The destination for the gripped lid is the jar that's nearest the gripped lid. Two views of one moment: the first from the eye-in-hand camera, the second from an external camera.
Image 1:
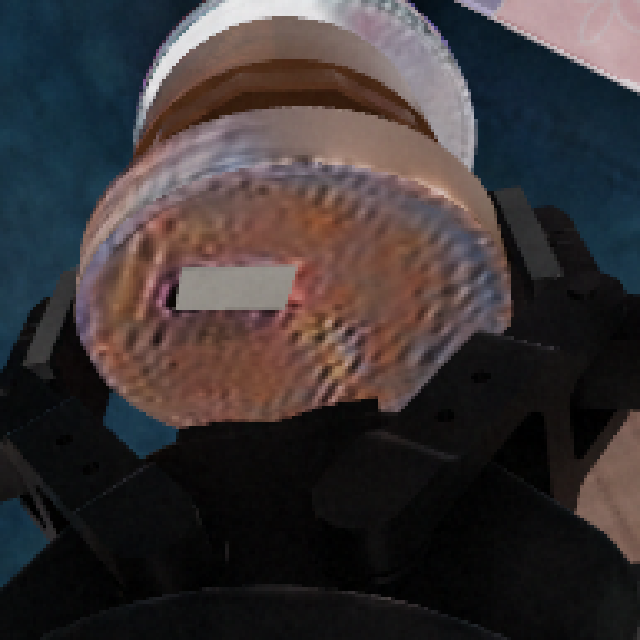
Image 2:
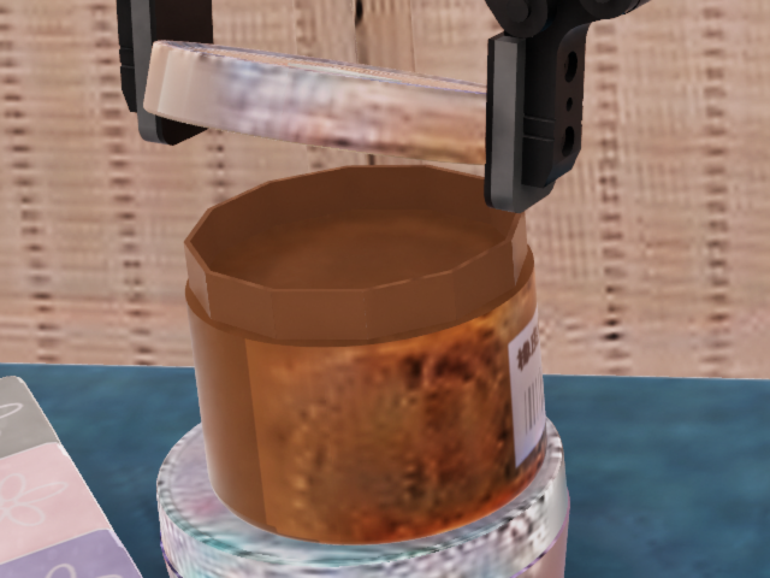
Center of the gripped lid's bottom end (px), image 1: x=289, y=273
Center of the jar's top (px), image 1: x=289, y=246
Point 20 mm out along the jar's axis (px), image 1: x=292, y=286
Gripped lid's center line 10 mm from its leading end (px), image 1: x=292, y=310
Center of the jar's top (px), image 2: x=354, y=224
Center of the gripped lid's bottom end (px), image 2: x=334, y=135
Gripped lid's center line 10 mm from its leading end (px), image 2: x=340, y=90
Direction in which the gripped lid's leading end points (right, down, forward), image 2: [-0.14, 0.98, 0.13]
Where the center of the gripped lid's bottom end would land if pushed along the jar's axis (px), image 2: x=343, y=231
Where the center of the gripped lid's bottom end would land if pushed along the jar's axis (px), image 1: x=286, y=228

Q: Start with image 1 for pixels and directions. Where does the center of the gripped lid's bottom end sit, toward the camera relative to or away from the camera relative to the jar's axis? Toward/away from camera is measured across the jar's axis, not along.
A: Toward

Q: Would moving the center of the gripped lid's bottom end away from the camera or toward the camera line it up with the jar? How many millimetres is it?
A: Away, 4.3 mm

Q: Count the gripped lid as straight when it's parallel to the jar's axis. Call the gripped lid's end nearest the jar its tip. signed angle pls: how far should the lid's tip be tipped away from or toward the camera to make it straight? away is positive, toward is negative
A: +21°

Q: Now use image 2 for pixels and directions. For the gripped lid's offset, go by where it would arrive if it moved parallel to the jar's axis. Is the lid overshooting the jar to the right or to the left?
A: left

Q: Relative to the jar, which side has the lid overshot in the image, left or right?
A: Left
